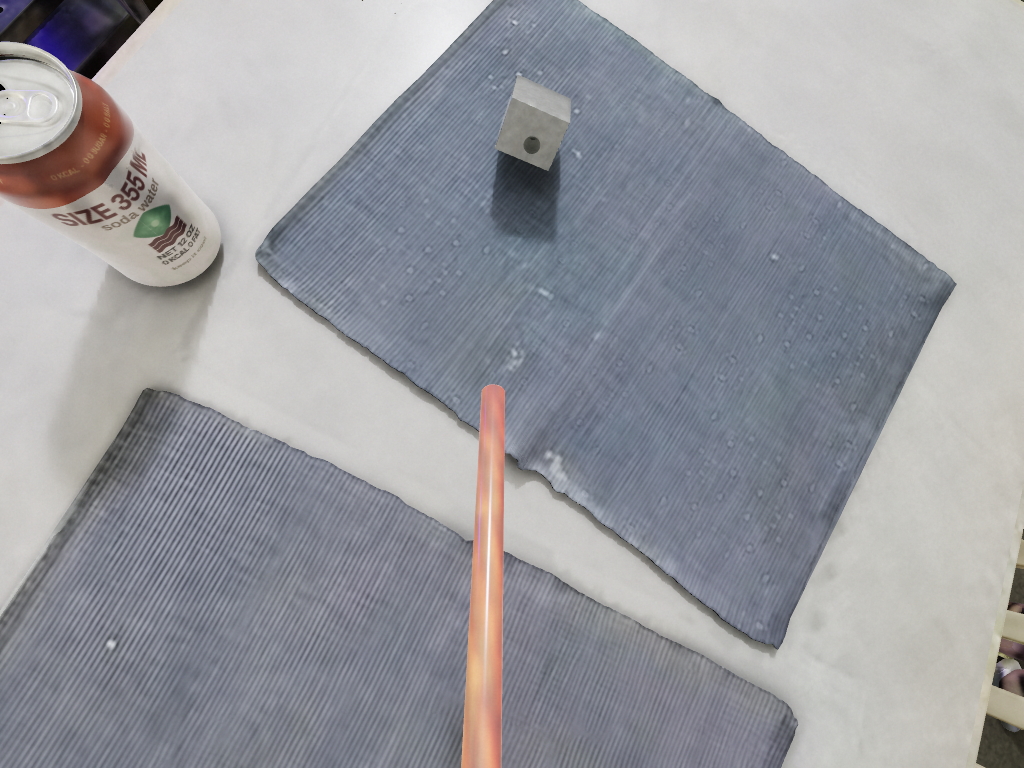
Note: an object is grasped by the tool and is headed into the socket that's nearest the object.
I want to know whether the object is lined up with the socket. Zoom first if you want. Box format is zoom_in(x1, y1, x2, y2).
zoom_in(330, 70, 760, 500)
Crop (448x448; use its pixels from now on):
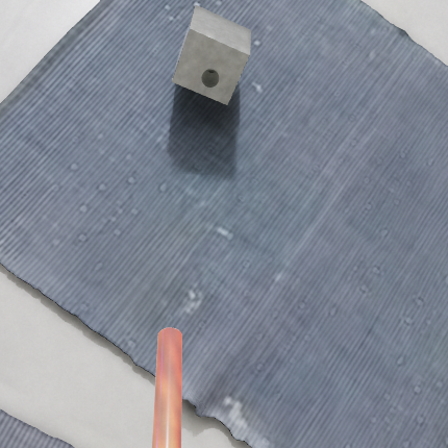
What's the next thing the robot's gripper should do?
Tilt the object's rear end 5° to the left and 2° further from the camera, pivoting on its leading end. Move the object 2.8 mm further from the camera. Then slide it straight in.
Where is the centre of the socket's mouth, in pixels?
(210, 78)
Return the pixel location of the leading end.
(170, 335)
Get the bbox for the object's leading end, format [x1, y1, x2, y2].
[157, 326, 182, 343]
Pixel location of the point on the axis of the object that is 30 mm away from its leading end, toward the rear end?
(167, 408)
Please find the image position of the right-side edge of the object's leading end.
(182, 336)
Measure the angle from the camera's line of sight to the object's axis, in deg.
49°
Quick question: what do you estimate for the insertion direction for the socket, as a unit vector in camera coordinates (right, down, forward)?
[0.09, -0.76, 0.64]
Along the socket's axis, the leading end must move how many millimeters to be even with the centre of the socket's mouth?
213.6 mm
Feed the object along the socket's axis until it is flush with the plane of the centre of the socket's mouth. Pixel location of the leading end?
(210, 73)
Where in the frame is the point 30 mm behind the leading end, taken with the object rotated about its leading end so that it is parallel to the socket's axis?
(158, 409)
